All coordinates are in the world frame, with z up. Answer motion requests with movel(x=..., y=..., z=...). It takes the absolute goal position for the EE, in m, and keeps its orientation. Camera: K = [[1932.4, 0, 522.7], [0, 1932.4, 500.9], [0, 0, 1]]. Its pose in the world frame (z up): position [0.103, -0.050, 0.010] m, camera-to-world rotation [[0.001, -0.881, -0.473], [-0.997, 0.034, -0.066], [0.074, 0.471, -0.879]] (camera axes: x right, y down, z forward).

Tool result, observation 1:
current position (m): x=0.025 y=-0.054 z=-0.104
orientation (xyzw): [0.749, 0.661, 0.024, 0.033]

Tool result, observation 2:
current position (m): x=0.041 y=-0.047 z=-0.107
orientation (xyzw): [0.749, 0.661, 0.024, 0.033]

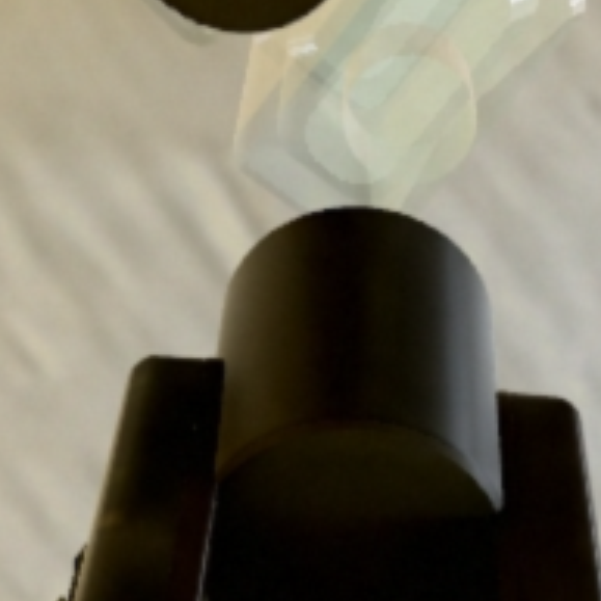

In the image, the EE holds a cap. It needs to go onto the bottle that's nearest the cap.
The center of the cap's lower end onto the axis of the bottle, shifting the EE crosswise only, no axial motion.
movel(x=0.041, y=-0.052, z=-0.107)
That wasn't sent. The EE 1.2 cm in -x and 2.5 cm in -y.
movel(x=0.029, y=-0.072, z=-0.107)
